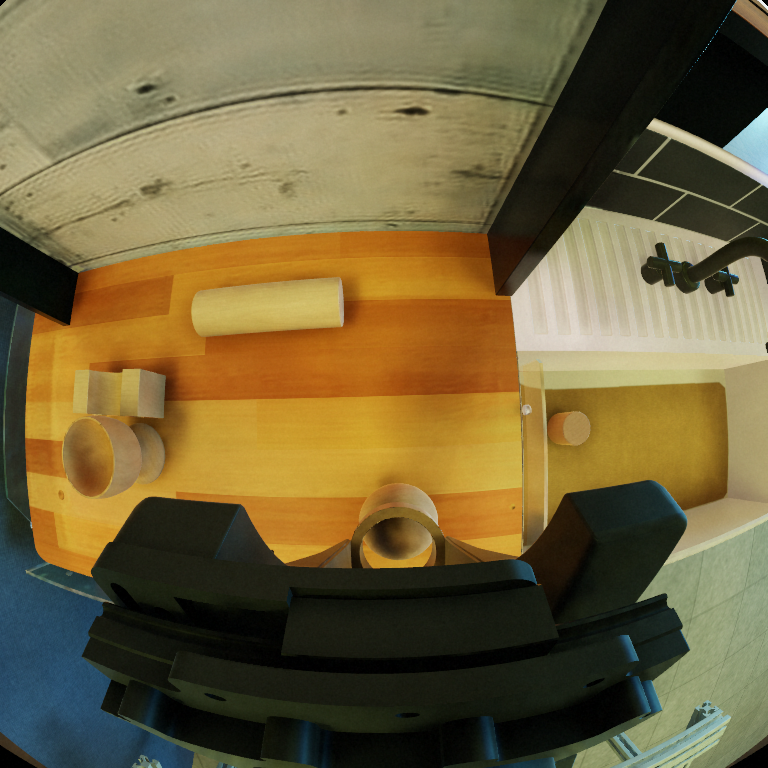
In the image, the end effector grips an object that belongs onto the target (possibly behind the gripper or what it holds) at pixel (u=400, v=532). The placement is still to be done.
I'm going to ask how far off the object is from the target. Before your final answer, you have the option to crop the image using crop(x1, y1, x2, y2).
crop(330, 460, 460, 590)
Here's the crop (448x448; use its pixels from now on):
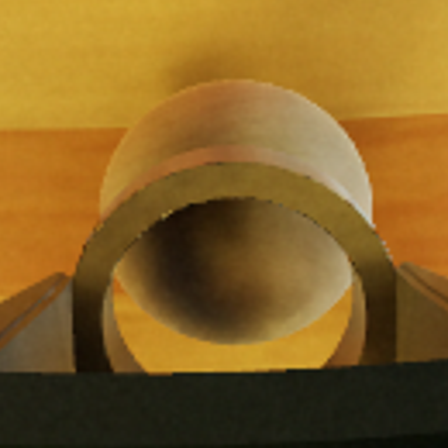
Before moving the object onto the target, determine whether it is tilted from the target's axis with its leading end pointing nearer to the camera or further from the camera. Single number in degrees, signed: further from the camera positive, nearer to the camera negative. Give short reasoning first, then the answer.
If it were straight, the object would be seen about 18° from end-on
It's seen about 14° from end-on
Its rear end leans 18 - 14 = 4° nearer to the camera, so its leading end points further from the camera
=> 4
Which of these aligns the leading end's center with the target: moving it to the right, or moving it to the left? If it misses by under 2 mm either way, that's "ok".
right
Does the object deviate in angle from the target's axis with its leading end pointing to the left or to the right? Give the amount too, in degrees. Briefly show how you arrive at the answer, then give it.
Leading end at (232,293)
10 mm back along its center line: (234,312)
If it were straight, that would be at (236,317)
The difference has a component of 1.8 px to the left
At about 7.99 px/mm, that's 1.8 / 7.99 = 0.2 mm
Its rear end leans asin(0.2 / 10) = 1° that way, so its leading end points to the right
=> right, 1°
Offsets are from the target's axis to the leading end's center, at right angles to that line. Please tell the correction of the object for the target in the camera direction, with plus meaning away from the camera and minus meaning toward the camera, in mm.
-5.1 mm
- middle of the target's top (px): (243,248)
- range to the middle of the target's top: 17.7 cm
